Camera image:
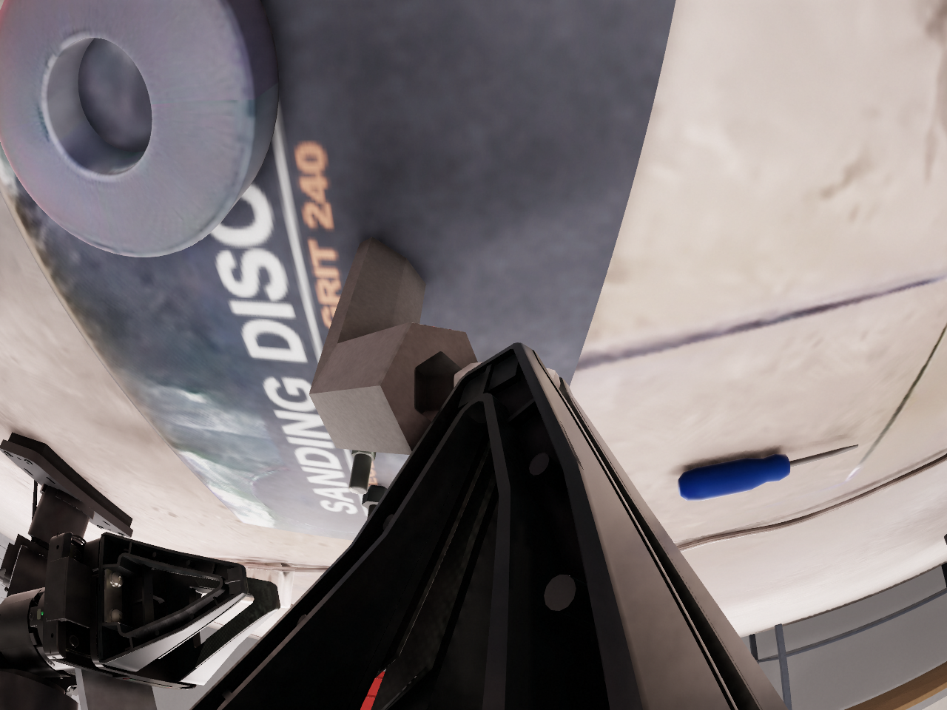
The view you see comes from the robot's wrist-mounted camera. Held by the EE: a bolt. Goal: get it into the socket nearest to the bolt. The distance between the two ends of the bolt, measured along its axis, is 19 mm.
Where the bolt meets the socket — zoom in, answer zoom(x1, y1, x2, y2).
zoom(390, 300, 560, 470)
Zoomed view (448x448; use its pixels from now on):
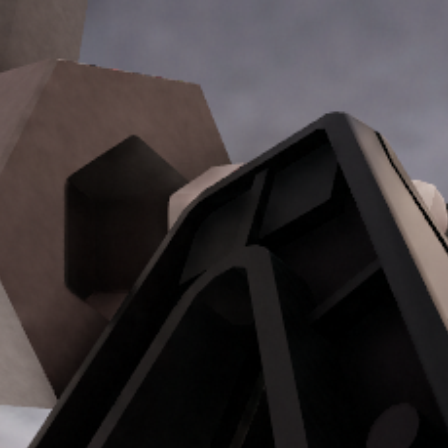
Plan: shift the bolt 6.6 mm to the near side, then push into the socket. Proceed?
Yes. It's already straight, so go ahead.
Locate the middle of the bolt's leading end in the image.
[206, 236]
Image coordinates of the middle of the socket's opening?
[134, 235]
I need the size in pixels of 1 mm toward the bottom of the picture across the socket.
14.9
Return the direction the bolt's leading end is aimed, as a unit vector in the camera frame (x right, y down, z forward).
[-0.70, 0.10, 0.71]
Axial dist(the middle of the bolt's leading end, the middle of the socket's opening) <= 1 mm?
yes
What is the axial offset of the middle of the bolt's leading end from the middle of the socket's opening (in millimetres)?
0.3
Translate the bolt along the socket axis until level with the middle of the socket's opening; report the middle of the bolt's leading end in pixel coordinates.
[204, 236]
